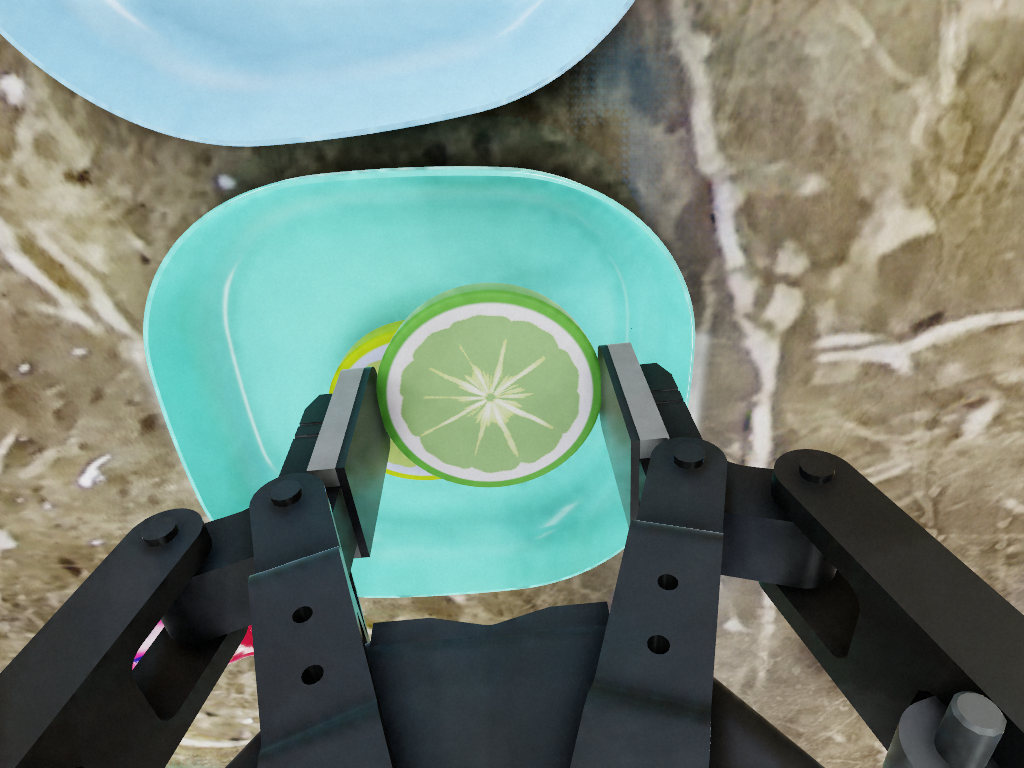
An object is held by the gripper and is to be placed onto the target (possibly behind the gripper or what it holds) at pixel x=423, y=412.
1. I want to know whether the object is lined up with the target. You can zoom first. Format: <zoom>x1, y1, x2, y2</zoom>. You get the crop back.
<zoom>180, 0, 800, 620</zoom>
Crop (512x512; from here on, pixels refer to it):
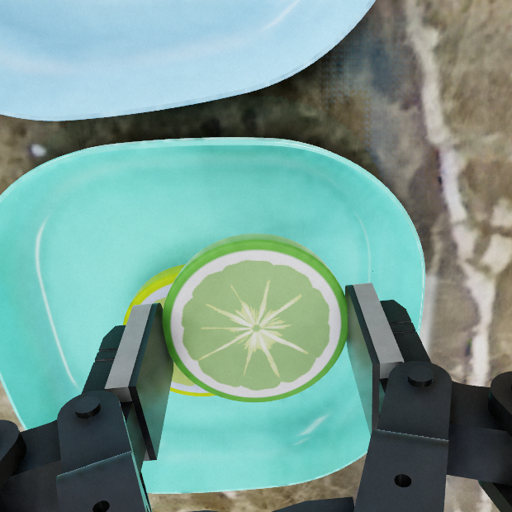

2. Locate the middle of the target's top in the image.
(201,340)

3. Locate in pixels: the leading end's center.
(255,313)

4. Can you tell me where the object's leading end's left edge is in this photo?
(168,311)

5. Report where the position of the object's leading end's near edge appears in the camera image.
(259,231)

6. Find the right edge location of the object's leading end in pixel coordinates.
(341,315)

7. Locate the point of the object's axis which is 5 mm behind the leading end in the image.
(256,322)

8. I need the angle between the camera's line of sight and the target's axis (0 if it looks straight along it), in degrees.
37°

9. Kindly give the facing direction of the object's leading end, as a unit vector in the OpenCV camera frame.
[-0.05, -0.49, 0.87]

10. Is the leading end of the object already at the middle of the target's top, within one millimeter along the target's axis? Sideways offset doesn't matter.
No

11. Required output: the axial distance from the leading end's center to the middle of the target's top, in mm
20.8 mm

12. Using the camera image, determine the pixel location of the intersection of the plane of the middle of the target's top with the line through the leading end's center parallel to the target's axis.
(253,276)

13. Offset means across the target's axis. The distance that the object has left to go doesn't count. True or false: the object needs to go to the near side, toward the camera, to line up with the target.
False

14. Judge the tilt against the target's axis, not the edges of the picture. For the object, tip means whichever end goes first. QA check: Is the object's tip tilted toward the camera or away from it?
The tip is tilted 5° away from the camera.

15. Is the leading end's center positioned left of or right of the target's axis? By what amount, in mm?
Right, 16.5 mm

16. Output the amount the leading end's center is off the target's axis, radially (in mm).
30.0 mm
